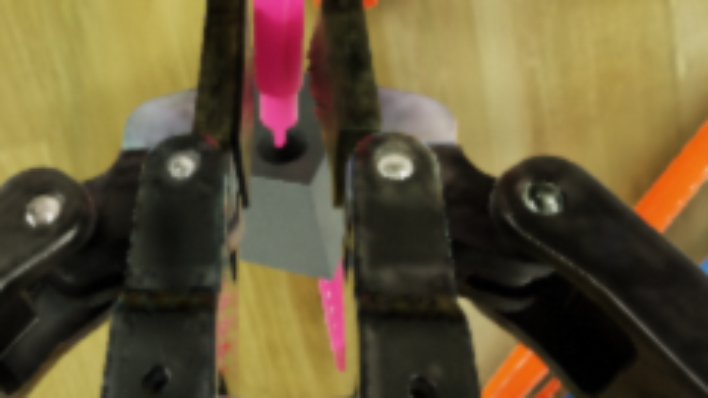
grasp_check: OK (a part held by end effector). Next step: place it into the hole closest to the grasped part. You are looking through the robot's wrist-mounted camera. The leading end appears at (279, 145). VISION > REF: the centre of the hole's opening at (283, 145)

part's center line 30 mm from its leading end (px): (278, 44)
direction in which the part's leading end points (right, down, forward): [0.04, 0.72, 0.69]
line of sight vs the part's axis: 41°
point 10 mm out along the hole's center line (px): (274, 112)
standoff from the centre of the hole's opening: 2.3 mm
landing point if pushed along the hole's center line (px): (281, 152)
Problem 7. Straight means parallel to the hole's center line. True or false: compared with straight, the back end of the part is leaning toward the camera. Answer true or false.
true
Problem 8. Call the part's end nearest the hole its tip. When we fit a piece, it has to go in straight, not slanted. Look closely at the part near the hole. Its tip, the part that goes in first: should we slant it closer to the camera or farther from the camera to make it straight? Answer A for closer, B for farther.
A
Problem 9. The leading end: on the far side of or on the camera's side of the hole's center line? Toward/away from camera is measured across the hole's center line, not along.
camera's side
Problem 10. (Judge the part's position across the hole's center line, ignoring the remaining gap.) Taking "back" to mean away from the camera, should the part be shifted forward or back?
back
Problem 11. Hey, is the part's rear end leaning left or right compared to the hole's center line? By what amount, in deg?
right, 9°
